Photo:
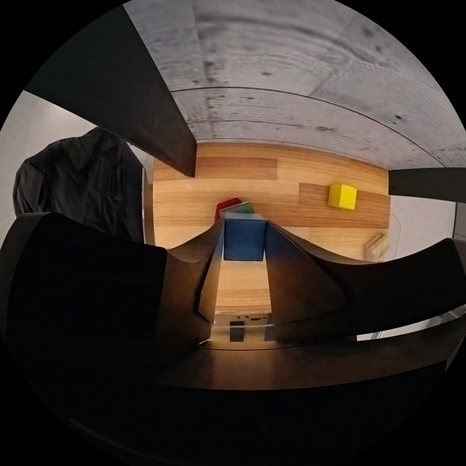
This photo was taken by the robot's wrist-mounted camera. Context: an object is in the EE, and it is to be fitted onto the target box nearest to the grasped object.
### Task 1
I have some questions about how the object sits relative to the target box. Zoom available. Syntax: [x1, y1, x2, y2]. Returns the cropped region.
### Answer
[200, 190, 300, 290]
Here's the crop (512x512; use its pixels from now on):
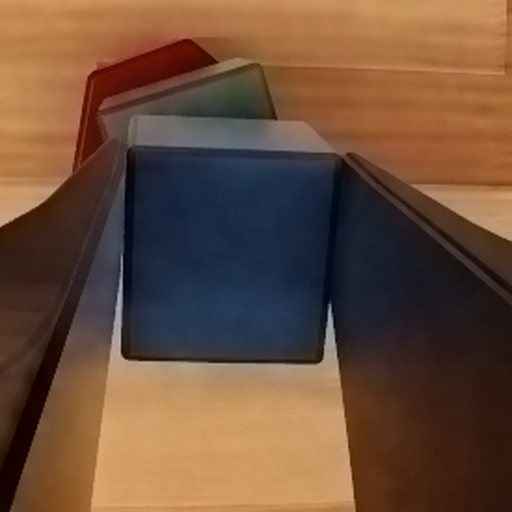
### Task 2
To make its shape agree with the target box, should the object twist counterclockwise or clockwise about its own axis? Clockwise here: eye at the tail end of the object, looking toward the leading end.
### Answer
counterclockwise
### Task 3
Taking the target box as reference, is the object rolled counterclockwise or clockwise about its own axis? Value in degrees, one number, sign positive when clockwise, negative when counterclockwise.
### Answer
19
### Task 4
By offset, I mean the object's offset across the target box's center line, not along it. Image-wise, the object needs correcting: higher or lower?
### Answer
Higher
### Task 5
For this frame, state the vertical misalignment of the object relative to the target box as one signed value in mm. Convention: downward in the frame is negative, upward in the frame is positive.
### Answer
-6.1 mm
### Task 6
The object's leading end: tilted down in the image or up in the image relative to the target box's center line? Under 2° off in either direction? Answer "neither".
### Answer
up
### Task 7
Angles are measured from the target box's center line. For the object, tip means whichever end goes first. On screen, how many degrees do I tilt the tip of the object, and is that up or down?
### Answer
4°, down
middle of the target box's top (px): [202, 167]
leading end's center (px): [215, 209]
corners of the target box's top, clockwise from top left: [92, 111], [262, 59], [308, 222], [145, 273]
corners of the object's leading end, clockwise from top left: [130, 113], [308, 120], [294, 299], [124, 294]
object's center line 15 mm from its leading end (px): [222, 235]
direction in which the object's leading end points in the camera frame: [-0.02, -0.27, 0.96]
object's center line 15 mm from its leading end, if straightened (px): [223, 229]
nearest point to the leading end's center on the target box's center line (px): [205, 172]
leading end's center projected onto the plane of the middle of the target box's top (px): [212, 203]
